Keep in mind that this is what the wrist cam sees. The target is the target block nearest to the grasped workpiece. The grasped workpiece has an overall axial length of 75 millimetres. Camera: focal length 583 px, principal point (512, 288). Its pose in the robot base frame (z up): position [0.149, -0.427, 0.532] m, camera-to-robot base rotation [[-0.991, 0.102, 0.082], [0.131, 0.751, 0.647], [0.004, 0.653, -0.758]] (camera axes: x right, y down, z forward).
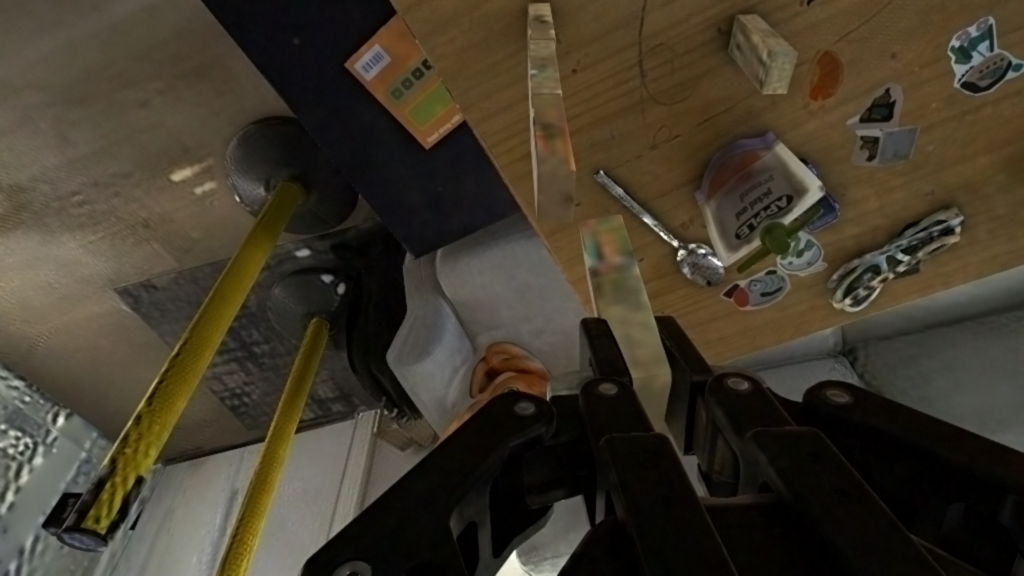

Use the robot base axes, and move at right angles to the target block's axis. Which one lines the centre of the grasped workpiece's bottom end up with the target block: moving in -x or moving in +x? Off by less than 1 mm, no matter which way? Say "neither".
+x

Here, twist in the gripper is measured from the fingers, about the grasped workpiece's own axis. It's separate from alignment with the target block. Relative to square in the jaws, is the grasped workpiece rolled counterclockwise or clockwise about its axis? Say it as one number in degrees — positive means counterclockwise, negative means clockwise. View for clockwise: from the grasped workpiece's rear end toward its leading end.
11

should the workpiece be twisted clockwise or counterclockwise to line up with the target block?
clockwise

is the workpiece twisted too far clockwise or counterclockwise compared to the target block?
counterclockwise

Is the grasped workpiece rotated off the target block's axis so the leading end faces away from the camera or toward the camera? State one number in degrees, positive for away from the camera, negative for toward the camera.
3

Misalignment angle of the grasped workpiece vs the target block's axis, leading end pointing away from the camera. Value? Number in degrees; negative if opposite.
3

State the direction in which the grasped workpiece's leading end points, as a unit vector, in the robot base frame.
[0.02, 0.05, -1.00]

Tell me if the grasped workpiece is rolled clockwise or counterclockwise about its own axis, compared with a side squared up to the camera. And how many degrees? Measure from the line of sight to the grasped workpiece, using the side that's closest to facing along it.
clockwise, 6°

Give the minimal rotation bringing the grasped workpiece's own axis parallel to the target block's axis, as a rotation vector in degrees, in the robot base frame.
[-3, 1, 0]

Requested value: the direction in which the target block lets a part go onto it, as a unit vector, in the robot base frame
[0.00, 0.00, -1.00]

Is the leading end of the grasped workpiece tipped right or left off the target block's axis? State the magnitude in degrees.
left, 2°

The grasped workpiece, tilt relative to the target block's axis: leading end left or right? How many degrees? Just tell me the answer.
left, 2°

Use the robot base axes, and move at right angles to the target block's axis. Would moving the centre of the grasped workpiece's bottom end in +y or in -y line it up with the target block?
-y
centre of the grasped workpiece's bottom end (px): (603, 246)
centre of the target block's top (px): (555, 197)
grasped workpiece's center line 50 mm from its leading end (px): (628, 341)
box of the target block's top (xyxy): [536, 169, 576, 224]
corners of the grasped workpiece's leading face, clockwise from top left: (578, 221), (621, 213), (626, 270), (586, 276)
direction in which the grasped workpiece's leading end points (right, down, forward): [-0.02, -0.61, 0.79]

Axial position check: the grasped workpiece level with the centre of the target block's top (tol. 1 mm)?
no
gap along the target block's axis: 32.6 mm
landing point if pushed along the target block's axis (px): (593, 197)
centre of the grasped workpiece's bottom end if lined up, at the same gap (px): (561, 246)
